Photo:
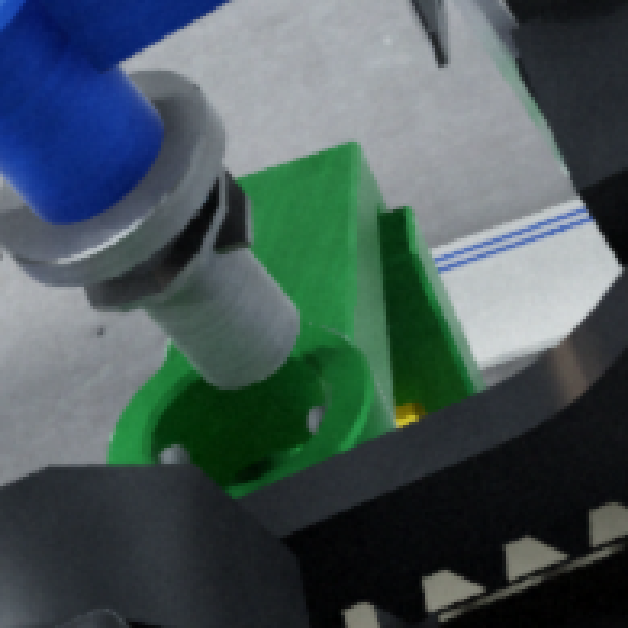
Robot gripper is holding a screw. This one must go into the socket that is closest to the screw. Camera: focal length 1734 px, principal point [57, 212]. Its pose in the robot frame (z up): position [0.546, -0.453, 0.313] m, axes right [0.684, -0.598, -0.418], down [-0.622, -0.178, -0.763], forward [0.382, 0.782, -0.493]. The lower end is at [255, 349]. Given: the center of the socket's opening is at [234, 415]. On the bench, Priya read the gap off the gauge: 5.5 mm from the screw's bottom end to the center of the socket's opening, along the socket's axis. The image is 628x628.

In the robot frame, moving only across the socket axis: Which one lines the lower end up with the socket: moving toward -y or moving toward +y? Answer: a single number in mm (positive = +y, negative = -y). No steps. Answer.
1.4
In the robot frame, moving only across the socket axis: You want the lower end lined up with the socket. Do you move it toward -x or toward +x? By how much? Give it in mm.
-x, 5.1 mm
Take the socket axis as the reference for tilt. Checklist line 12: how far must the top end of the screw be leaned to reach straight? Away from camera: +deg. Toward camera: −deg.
5°
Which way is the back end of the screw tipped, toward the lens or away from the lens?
Toward the lens
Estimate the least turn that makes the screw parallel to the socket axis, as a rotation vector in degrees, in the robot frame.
[1, 12, 0]
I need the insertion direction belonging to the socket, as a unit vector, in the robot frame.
[0.00, 0.00, -1.00]
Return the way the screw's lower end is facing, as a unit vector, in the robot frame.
[0.20, -0.02, -0.98]
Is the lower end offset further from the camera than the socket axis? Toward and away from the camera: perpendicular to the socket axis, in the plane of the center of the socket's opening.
Yes
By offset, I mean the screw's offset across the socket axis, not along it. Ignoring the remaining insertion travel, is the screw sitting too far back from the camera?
Yes.
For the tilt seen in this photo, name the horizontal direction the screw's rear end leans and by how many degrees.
Left, 11°
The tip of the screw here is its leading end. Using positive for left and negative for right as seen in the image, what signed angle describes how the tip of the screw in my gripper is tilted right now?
-11°
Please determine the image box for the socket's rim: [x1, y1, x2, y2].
[146, 349, 324, 487]
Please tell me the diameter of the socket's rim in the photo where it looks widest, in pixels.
192 px
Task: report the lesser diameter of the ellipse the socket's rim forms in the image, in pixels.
119 px
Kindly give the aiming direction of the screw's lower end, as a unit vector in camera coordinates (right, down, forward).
[0.56, 0.62, 0.55]
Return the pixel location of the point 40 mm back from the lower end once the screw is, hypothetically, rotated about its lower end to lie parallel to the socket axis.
[99, 36]
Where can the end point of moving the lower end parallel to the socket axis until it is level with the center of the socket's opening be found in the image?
[274, 386]
